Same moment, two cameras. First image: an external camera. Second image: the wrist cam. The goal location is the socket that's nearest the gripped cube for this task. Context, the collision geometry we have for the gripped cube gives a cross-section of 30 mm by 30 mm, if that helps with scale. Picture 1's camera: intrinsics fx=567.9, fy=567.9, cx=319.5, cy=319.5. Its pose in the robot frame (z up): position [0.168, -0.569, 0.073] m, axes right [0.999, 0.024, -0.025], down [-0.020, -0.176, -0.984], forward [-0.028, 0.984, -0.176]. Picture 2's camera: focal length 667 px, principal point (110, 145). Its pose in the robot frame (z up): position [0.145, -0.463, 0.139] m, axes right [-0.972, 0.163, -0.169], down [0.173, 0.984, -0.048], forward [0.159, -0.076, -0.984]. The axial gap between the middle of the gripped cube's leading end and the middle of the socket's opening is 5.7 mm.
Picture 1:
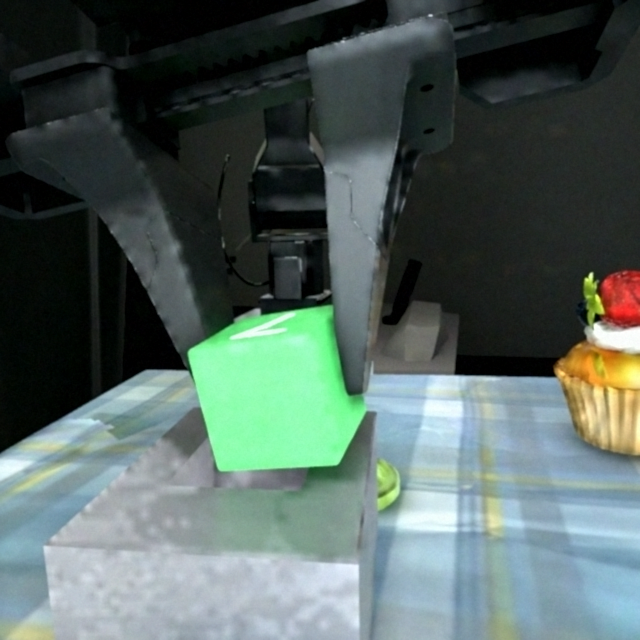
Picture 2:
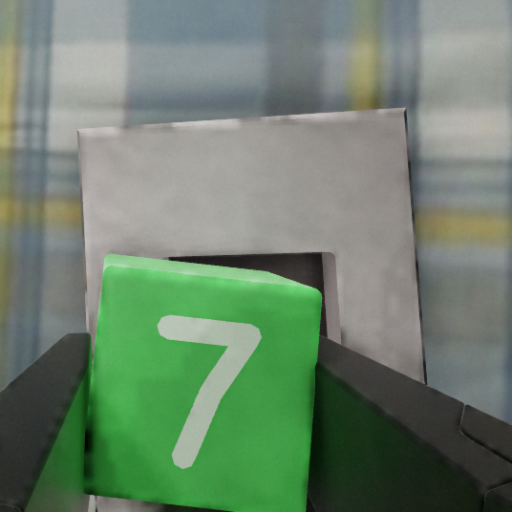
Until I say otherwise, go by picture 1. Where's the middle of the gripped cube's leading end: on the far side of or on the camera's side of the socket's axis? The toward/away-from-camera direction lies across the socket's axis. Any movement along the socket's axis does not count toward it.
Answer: Camera's side
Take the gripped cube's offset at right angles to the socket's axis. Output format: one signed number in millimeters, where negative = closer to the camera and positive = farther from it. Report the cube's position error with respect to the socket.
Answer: -3.4
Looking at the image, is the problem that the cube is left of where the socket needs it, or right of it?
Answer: It's right of it.
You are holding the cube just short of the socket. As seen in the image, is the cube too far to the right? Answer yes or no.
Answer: Yes
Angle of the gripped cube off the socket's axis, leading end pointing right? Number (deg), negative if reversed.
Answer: 10
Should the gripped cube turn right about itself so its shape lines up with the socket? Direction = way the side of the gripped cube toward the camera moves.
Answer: Yes
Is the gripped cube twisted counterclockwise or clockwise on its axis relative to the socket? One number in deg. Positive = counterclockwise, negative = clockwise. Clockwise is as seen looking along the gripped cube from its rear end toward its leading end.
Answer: -9
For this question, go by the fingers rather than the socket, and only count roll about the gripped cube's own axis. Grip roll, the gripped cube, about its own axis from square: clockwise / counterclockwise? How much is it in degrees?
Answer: 8° clockwise
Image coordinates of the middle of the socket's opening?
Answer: (249, 459)
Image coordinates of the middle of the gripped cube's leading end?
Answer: (297, 440)
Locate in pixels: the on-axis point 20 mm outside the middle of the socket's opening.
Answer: (246, 383)
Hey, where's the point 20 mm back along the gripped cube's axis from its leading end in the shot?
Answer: (279, 364)
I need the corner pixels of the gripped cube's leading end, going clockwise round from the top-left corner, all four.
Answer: (265, 420), (367, 411), (339, 466), (217, 473)
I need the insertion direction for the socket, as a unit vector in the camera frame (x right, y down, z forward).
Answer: [0.02, 0.98, 0.18]
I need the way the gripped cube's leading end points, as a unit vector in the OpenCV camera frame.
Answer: [0.20, 0.96, 0.19]
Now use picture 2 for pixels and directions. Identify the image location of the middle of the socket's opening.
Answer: (250, 341)
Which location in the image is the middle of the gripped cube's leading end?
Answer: (179, 347)
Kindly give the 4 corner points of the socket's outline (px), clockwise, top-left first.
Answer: (159, 257), (335, 251), (347, 431), (169, 429)
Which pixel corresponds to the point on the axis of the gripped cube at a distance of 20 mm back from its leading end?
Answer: (194, 373)
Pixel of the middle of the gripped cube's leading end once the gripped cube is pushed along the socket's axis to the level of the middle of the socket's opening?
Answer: (181, 339)
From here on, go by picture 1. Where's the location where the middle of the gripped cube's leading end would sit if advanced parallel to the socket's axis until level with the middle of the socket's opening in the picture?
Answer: (298, 461)
